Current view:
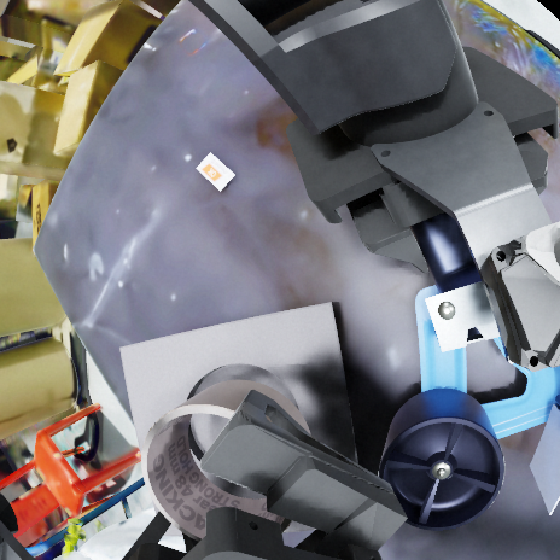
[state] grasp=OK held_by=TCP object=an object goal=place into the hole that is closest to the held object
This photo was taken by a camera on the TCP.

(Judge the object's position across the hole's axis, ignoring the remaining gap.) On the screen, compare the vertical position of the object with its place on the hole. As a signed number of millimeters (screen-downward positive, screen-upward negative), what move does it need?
-6.4 mm
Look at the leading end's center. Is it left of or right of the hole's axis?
Right
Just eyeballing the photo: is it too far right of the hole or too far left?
It's too far right.
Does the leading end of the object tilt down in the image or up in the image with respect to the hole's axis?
Up
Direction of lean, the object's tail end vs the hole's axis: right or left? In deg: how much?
7° left
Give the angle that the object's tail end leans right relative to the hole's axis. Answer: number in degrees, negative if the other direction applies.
-7
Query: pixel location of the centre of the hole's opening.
[239, 424]
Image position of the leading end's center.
[244, 446]
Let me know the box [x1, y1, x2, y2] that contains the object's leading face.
[182, 379, 312, 504]
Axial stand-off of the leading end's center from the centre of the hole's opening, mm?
Can't tell exactly from this far: roughly 18 to 43 mm. A closer look would help.
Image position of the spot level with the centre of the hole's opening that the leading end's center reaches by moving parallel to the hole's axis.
[252, 434]
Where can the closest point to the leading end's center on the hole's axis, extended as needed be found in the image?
[229, 435]
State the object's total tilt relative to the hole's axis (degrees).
12
